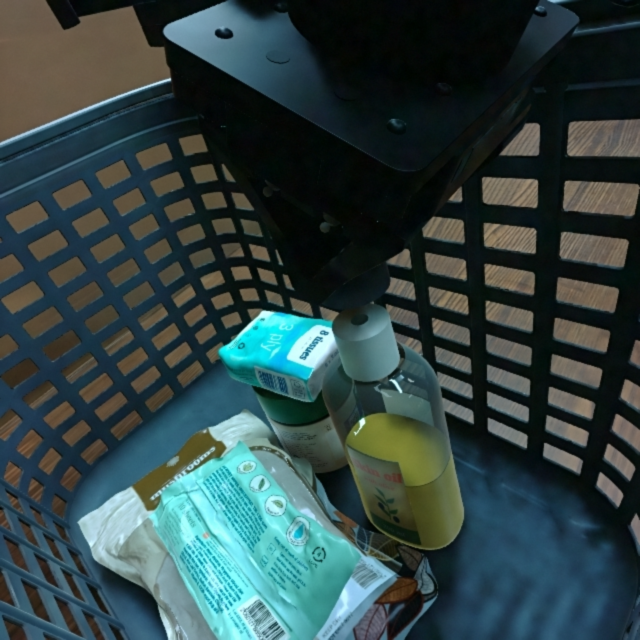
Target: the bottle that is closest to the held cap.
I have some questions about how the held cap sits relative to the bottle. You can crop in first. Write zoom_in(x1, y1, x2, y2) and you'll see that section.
zoom_in(310, 250, 420, 360)
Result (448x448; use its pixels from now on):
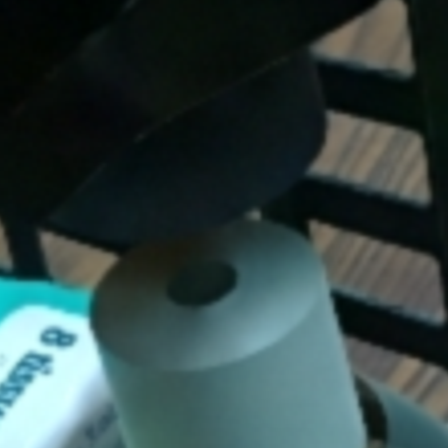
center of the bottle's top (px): (201,283)
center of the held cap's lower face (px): (178,149)
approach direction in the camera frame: [0.27, 0.77, 0.58]
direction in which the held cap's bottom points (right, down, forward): [0.27, 0.77, 0.57]
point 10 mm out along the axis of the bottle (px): (181,210)
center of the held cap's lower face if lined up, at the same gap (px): (171,177)
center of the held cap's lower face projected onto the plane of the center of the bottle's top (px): (207,255)

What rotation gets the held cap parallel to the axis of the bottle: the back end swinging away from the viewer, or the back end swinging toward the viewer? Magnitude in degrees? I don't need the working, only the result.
toward, 1 degree

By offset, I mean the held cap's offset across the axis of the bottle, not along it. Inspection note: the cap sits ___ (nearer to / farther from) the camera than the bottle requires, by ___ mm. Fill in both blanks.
Farther from, 4.8 mm
